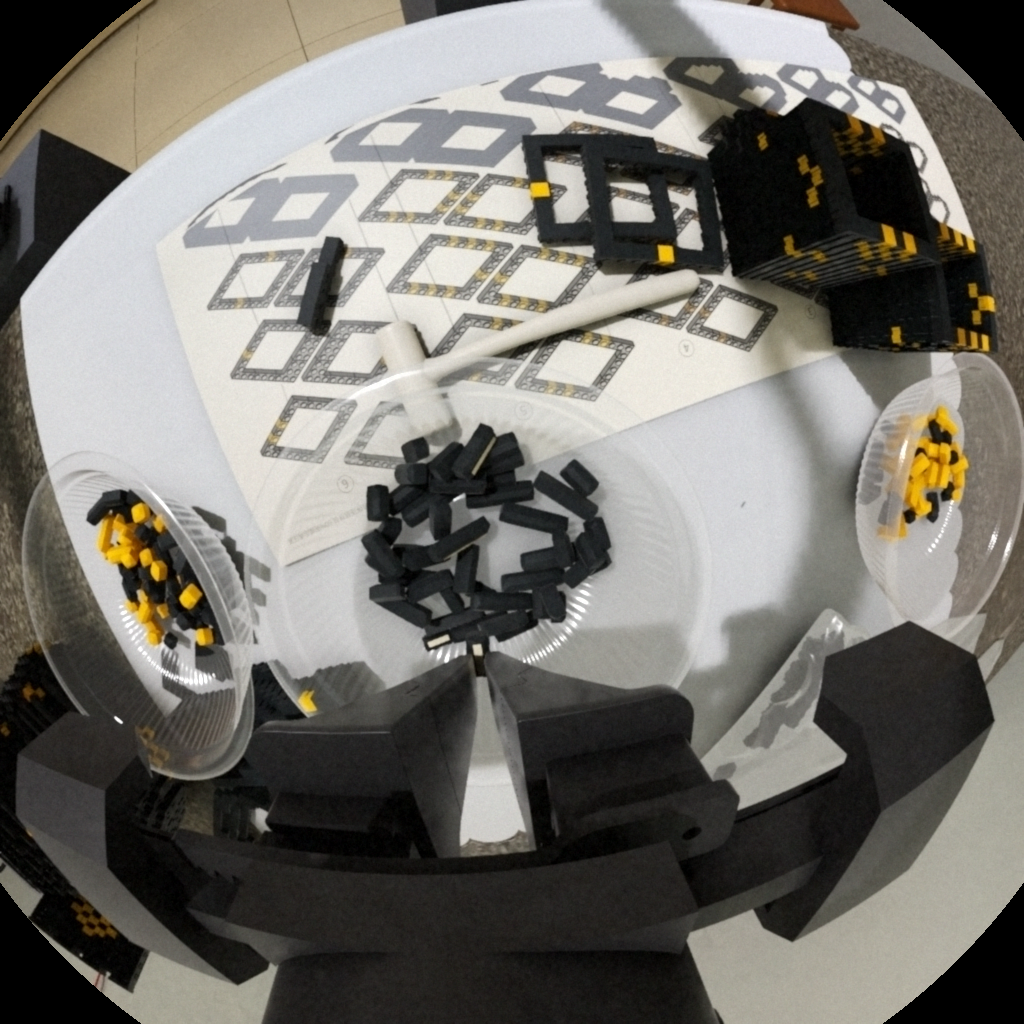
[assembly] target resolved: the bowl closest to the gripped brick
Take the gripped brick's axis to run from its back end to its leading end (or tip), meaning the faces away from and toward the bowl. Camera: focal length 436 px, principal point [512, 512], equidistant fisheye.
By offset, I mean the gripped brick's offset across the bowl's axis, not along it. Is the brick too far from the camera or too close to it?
Too far from the camera, by 6.9 mm.

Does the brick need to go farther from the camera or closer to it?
Closer to the camera, by 6.9 mm.

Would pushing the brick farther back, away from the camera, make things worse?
Yes

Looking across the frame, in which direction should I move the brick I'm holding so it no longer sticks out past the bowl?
To the left.

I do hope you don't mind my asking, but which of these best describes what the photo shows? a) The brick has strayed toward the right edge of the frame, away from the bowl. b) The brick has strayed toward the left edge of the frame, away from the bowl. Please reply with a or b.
a

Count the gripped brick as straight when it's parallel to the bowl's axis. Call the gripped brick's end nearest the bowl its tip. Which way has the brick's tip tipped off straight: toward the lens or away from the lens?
Away from the lens, by 11.0°.

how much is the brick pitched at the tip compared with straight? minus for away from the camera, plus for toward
-11.0°
